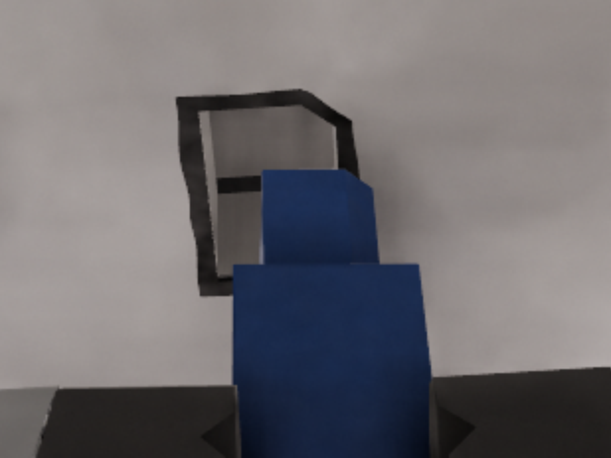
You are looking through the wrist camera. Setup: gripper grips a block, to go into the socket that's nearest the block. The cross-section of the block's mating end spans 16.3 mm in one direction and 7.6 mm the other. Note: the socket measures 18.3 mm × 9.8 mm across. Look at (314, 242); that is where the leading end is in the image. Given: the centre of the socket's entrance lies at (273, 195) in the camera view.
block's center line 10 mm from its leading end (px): (320, 376)
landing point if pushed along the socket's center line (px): (310, 187)
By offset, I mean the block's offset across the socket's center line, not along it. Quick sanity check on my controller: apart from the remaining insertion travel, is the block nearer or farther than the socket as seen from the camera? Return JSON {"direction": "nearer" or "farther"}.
{"direction": "nearer"}
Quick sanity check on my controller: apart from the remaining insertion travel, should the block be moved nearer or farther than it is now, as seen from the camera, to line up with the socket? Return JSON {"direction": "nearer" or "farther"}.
{"direction": "farther"}
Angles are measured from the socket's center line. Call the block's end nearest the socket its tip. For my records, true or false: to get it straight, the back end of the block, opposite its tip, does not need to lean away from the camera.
True
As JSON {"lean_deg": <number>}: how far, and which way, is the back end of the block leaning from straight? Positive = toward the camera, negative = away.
{"lean_deg": -4}
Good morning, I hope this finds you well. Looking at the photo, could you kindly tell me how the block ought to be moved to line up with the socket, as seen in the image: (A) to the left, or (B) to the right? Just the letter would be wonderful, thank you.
A
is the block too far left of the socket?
no
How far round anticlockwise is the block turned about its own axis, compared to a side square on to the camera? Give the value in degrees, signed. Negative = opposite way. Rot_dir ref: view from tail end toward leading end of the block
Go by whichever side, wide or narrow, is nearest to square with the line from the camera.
-4
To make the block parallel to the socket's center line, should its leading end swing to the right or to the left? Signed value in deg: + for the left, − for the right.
1
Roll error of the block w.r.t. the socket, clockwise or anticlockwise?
clockwise
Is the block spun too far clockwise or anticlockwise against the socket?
clockwise
